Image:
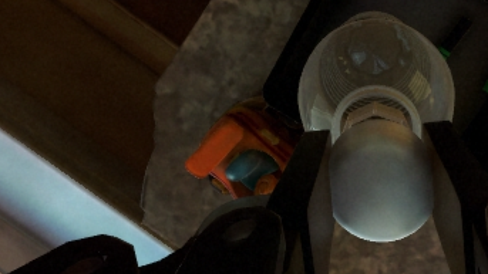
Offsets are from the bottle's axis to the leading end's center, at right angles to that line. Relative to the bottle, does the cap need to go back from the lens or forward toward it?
Forward toward the lens, 3.0 mm.
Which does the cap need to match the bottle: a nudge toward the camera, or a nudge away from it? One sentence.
It needs a nudge toward the camera.
